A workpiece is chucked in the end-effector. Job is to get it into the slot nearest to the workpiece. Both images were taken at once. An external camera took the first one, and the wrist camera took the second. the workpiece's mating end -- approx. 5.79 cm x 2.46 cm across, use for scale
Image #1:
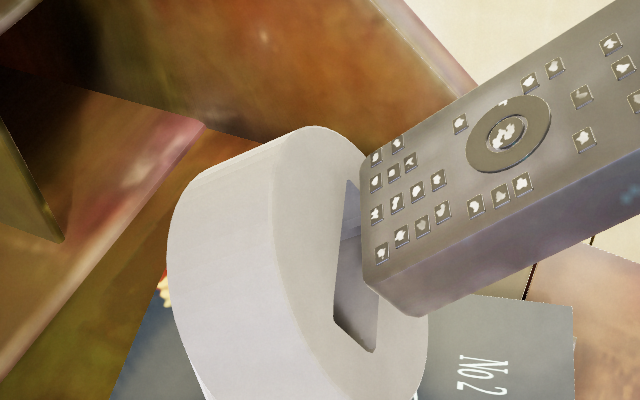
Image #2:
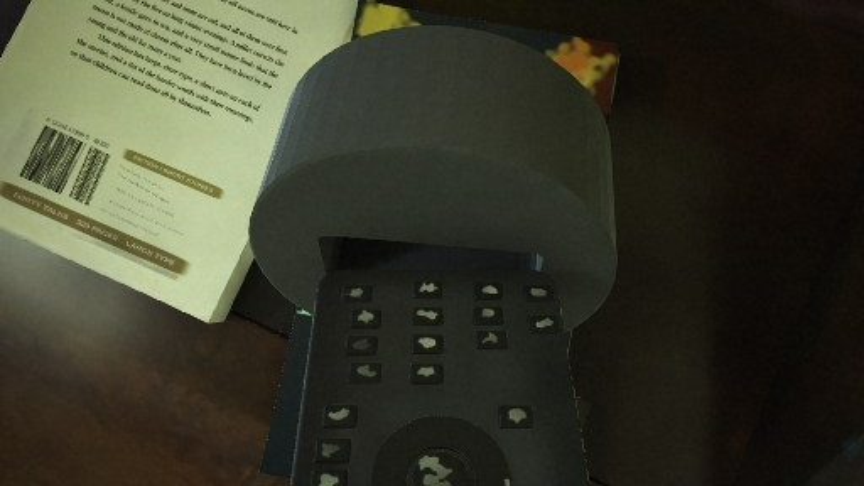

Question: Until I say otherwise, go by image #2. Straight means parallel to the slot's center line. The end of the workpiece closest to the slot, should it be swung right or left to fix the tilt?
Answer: It should be swung right.
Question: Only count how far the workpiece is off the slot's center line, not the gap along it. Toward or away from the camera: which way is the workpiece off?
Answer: Toward the camera
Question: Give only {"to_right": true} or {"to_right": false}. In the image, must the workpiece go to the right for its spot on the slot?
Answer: {"to_right": false}
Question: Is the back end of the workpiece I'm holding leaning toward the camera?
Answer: Yes.
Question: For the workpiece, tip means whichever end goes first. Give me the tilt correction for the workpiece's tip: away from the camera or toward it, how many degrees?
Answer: Toward the camera, 7.9°
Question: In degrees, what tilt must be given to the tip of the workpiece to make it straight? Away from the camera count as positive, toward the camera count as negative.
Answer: -7.9°
